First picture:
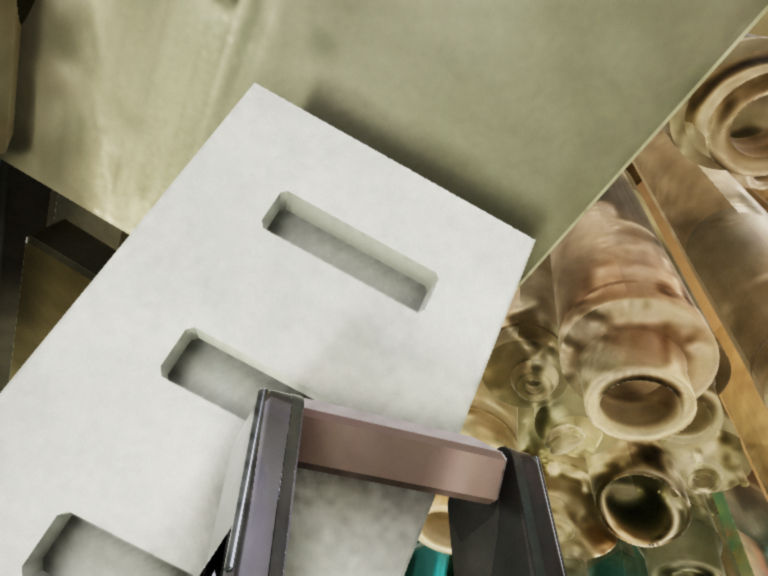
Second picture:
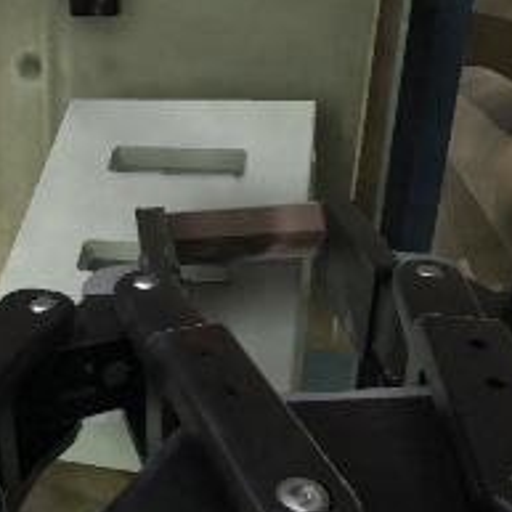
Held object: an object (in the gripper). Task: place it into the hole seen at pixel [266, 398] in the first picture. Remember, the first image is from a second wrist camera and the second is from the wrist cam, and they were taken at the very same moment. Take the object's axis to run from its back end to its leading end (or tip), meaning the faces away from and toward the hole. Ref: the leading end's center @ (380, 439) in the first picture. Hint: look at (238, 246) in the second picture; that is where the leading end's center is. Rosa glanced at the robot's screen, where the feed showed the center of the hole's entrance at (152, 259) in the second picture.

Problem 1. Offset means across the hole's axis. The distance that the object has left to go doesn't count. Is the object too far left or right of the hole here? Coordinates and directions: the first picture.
right

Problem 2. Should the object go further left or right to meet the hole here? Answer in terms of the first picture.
left
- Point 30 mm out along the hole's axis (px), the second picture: (133, 180)

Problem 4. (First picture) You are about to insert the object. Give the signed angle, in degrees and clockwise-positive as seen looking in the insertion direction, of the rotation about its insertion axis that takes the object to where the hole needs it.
+14.9°

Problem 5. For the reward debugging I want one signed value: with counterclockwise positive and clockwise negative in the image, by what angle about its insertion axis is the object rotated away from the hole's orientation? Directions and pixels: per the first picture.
14.9°

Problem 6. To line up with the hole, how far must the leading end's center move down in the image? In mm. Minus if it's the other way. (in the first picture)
-7.6
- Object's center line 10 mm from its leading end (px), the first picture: (398, 454)
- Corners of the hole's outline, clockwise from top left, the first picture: (189, 324), (371, 421), (346, 474), (155, 373)

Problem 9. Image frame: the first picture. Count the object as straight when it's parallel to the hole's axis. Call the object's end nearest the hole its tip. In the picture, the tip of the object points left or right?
left

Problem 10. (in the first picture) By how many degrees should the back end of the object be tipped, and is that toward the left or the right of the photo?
4.7°, toward the left.

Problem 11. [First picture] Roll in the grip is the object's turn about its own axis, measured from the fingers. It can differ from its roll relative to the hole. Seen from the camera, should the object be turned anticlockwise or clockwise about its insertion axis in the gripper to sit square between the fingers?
Clockwise

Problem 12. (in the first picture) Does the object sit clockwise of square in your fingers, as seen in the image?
No
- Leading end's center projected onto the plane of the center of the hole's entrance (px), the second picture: (240, 258)

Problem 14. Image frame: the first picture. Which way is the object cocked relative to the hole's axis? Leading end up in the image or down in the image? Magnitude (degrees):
Up, 17.2°
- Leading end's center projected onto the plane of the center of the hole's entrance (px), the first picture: (374, 441)
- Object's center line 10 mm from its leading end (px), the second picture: (244, 229)
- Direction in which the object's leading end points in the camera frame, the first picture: [-0.30, 0.04, 0.95]
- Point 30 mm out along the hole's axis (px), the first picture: (271, 367)
